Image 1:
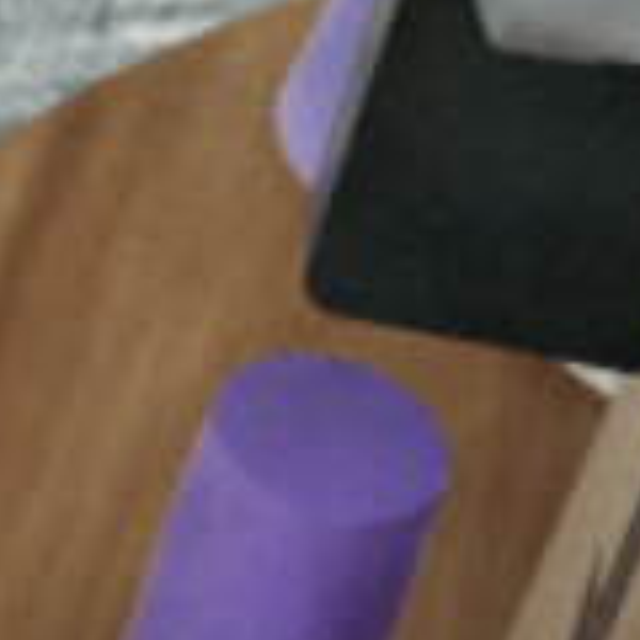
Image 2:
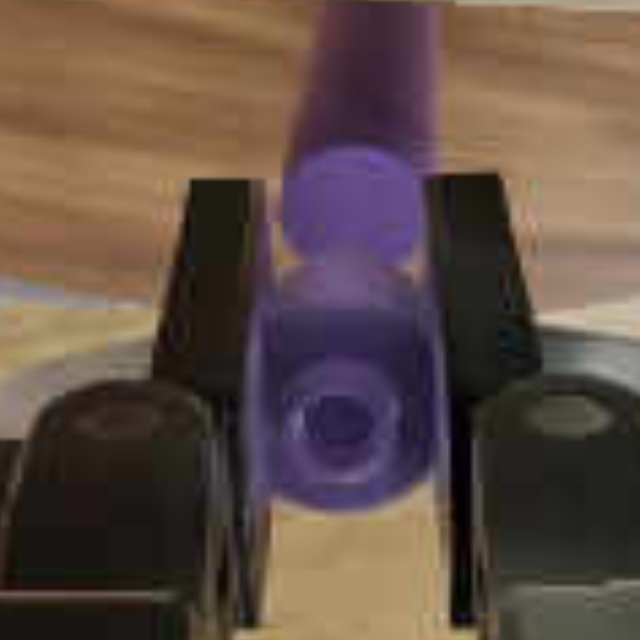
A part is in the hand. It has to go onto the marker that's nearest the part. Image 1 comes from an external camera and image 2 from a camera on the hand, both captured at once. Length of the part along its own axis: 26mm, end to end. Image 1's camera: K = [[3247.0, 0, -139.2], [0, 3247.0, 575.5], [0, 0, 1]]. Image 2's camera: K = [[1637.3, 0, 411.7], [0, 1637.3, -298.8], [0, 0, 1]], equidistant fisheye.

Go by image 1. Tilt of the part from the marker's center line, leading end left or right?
left
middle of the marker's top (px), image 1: (331, 434)
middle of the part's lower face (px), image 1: (391, 165)
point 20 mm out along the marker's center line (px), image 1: (424, 192)
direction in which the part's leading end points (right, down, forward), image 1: [-0.36, 0.61, 0.70]
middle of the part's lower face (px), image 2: (347, 332)
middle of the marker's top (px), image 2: (354, 214)
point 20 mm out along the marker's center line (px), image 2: (349, 303)
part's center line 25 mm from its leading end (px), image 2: (342, 426)
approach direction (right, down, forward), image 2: [-0.01, -0.11, 0.99]
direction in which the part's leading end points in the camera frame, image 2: [-0.02, 0.09, 1.00]
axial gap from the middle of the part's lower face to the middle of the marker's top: 2.1 cm
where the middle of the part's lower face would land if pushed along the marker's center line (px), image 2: (353, 235)
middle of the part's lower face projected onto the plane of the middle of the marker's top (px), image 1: (295, 424)
